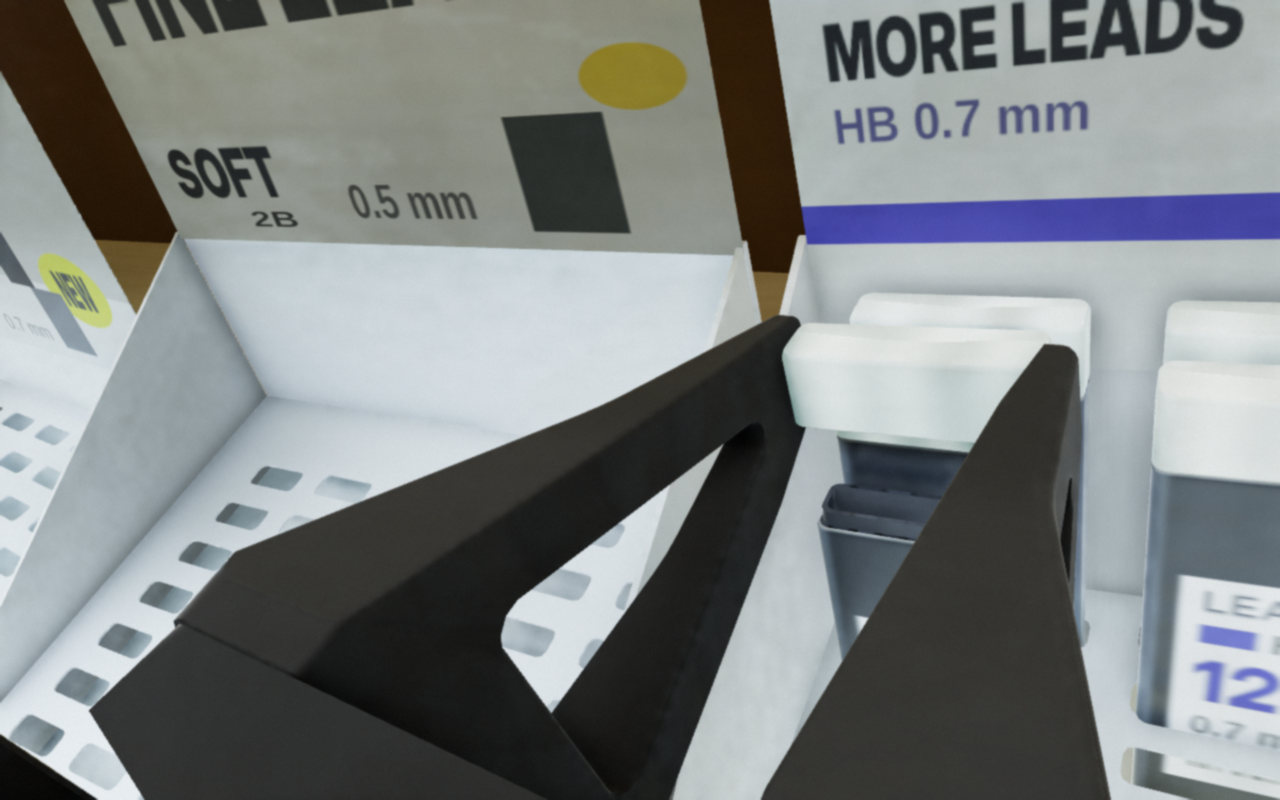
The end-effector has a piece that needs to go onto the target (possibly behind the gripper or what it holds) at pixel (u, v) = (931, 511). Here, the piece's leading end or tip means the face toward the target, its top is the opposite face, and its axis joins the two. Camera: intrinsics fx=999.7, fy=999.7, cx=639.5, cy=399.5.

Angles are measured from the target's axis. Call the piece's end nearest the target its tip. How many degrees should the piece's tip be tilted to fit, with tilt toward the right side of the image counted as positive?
-2°
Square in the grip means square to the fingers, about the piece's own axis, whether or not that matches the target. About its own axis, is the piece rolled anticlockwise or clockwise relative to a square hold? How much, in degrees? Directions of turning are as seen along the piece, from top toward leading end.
Anticlockwise, 6°
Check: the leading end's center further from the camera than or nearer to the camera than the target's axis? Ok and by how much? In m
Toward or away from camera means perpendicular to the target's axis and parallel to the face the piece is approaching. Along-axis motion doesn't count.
0.000 m
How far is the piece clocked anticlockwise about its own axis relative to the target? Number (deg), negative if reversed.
1
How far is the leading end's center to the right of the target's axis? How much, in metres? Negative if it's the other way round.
-0.001
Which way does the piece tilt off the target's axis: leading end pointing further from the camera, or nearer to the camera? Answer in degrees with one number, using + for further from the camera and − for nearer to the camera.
1
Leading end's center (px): (919, 418)
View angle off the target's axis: 48°
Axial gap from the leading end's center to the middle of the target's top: 0.016 m
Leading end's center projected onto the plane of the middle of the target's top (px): (927, 510)
